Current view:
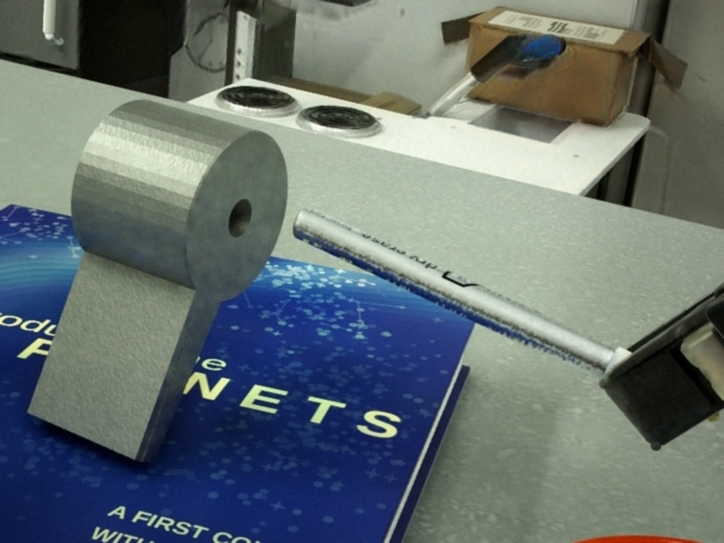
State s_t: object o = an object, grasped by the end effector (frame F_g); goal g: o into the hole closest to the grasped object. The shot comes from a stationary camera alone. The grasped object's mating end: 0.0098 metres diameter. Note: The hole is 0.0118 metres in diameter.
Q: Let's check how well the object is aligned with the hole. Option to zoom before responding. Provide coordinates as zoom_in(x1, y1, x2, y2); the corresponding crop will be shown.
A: zoom_in(160, 100, 430, 370)
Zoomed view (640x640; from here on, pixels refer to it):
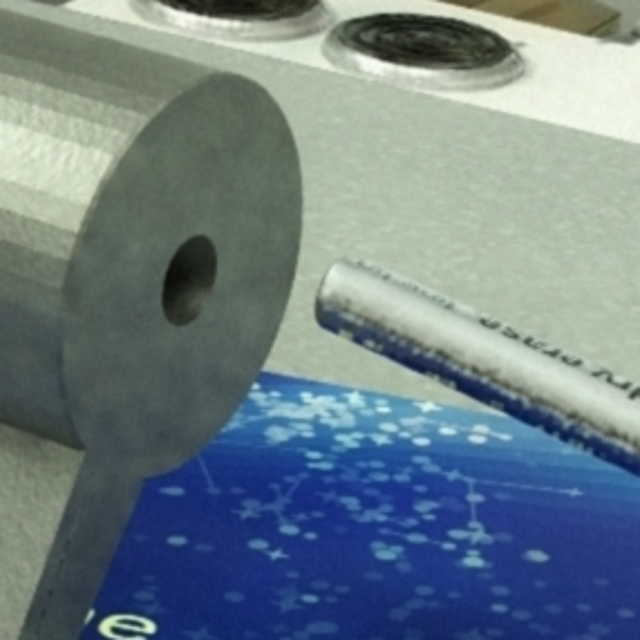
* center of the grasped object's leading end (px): (333,288)
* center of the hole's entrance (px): (189,280)
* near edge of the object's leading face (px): (317,283)
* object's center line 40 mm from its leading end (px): (616,420)
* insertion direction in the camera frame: [-0.86, -0.28, 0.42]
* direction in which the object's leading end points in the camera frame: [-0.85, -0.40, 0.35]
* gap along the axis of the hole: 0.0188 m
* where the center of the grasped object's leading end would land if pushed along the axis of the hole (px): (206,249)
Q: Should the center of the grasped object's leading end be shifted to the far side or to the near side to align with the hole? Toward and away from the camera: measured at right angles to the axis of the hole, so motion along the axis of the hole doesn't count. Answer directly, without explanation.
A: near side
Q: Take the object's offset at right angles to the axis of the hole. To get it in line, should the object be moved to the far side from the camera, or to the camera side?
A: To the camera side, 1.5 mm.
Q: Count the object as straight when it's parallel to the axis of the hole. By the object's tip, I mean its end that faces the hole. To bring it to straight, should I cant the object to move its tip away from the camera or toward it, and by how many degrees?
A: Tip away from the camera, 4°
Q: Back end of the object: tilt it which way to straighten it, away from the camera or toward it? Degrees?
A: Toward the camera, 4°
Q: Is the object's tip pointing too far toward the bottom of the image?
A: No
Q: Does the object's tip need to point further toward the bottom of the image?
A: Yes
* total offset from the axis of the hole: 0.0046 m
